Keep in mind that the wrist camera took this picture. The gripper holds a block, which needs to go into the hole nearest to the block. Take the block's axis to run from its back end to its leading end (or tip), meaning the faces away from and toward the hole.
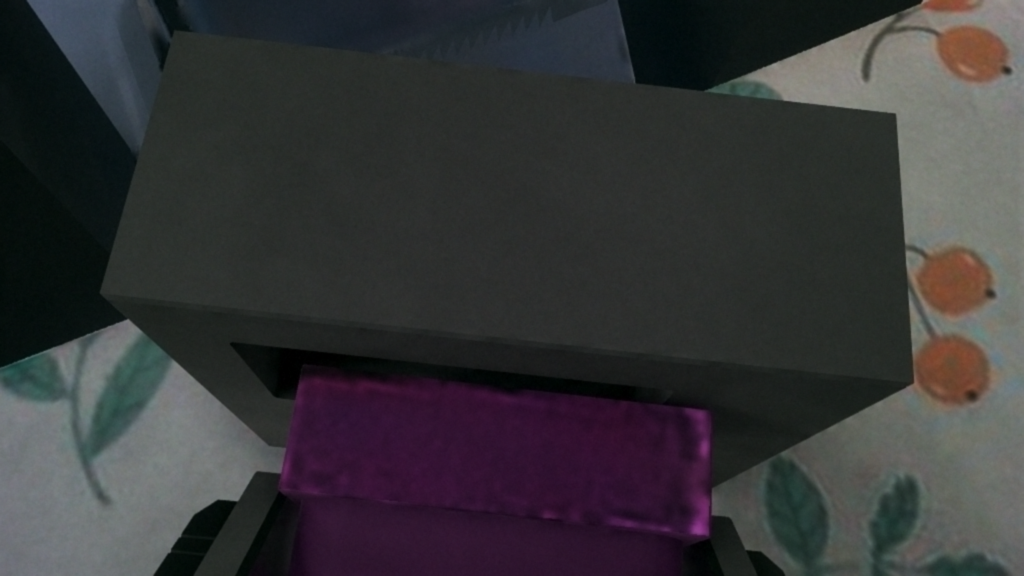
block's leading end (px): [503, 411]
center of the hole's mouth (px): [453, 394]
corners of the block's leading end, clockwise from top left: [301, 363], [715, 410], [666, 451], [327, 413]
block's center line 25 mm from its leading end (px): [487, 564]
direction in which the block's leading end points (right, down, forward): [0.10, -0.92, 0.37]
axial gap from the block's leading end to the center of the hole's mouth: 1.7 mm
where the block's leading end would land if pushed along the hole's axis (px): [504, 402]
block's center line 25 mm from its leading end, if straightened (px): [487, 565]

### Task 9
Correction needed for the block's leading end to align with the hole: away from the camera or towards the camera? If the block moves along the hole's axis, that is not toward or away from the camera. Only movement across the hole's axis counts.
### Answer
towards

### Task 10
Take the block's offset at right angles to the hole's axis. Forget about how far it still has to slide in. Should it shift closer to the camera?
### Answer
Yes

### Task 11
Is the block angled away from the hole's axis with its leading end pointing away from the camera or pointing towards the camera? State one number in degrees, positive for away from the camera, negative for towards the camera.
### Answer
1

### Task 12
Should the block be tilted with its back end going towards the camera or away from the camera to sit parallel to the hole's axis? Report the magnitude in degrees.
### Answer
away, 1°

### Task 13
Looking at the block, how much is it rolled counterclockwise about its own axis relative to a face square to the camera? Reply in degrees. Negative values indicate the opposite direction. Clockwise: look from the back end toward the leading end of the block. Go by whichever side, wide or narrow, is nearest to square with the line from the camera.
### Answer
-2

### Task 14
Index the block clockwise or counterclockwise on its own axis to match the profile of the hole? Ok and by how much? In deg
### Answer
counterclockwise, 1°

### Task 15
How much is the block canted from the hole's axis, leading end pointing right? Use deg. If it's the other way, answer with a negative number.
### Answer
0
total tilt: 1°
